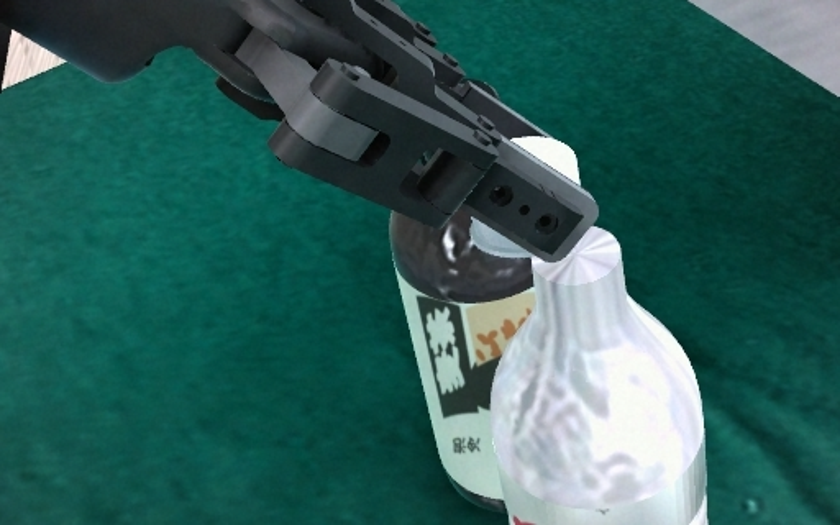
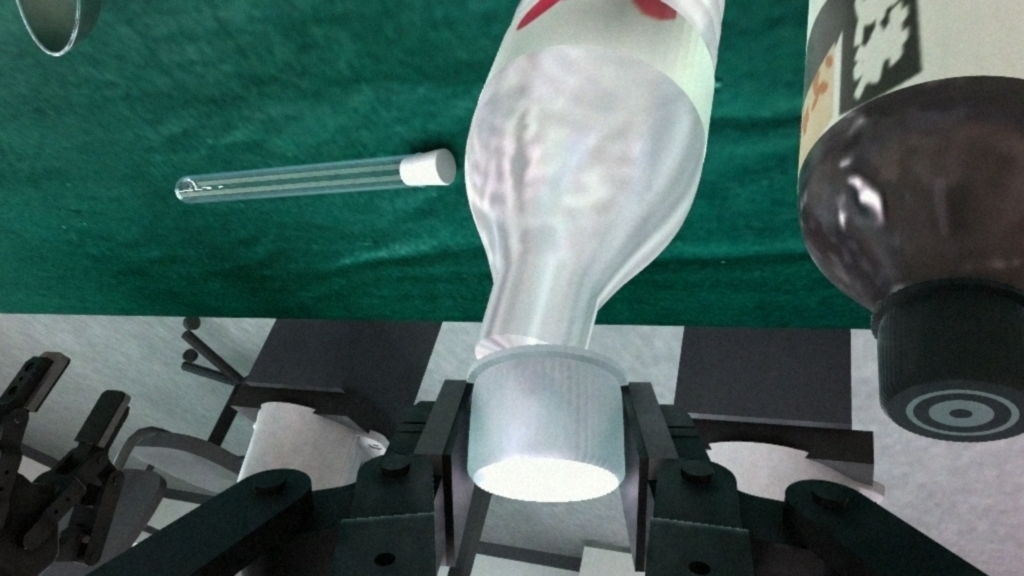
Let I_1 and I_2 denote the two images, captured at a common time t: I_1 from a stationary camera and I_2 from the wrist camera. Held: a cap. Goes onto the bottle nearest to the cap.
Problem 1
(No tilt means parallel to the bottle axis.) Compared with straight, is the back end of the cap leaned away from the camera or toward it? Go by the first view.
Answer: Away from the camera

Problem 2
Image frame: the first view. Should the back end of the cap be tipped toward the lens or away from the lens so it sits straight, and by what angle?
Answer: Toward the lens, 12°

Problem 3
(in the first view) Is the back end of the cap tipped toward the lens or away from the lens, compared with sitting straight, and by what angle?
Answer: Away from the lens, 12°

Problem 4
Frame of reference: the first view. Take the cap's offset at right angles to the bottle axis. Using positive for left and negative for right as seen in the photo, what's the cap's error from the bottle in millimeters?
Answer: +12.3 mm

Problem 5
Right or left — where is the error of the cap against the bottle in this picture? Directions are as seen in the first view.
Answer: Left

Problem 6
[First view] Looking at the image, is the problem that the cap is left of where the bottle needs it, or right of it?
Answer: It's left of it.

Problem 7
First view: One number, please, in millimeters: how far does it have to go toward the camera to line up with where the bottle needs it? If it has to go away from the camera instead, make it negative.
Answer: +4.4 mm

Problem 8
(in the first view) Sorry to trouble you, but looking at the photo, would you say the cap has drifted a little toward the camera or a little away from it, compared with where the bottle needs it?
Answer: away

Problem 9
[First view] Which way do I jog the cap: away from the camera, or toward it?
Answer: toward
